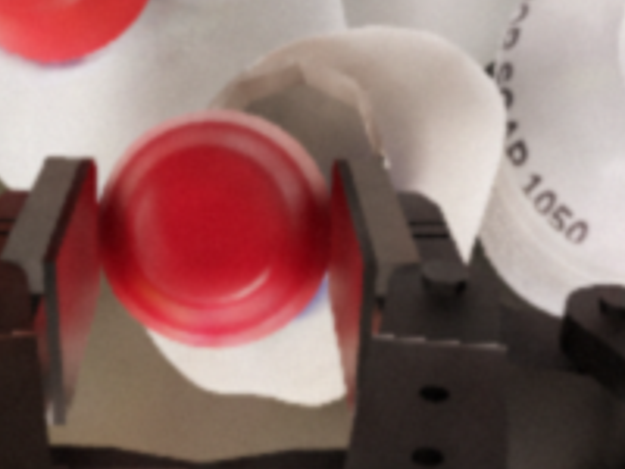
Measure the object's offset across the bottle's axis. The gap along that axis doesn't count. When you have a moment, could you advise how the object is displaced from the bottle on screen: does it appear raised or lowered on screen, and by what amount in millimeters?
Lowered, 13.1 mm

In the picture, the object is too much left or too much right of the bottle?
Too much left

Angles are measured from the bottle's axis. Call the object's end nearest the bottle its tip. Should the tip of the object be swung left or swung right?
It should be swung right.

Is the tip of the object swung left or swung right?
It's swung left.

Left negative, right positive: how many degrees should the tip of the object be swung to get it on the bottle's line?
8°

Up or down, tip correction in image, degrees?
Down 9°

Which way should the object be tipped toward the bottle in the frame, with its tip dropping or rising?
dropping
